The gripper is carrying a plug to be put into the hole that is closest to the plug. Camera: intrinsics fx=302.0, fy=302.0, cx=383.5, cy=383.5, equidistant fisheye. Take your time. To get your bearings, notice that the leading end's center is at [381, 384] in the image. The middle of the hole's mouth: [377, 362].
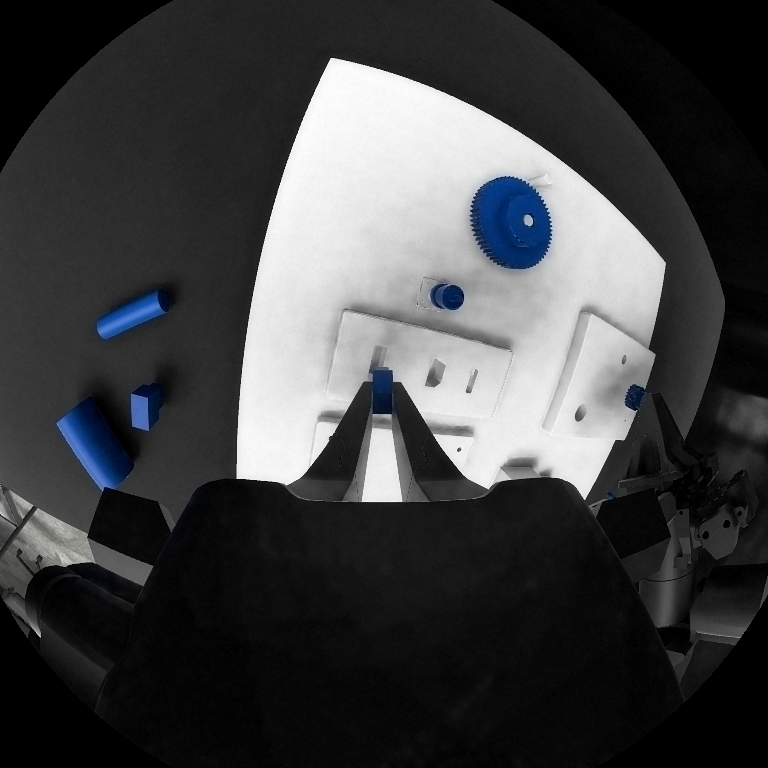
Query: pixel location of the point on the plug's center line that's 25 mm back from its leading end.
[382, 403]

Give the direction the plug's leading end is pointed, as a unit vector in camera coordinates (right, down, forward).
[-0.02, -0.32, 0.95]

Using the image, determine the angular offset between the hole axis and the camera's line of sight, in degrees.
20°

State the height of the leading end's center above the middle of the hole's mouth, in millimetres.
18.9 mm

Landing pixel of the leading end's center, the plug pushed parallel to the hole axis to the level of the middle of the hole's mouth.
[373, 373]

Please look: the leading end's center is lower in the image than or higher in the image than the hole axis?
lower

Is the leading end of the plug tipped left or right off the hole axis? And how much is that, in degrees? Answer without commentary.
right, 13°

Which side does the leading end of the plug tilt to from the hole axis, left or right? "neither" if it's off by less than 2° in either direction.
right

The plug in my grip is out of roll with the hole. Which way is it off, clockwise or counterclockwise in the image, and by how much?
Counterclockwise, by 12°.

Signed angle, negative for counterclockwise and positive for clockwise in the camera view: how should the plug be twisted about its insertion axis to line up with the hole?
12°

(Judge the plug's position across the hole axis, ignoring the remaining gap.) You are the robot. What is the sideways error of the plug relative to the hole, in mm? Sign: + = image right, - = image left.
-2.4 mm

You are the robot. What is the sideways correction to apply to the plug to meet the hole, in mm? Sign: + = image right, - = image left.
+2.4 mm
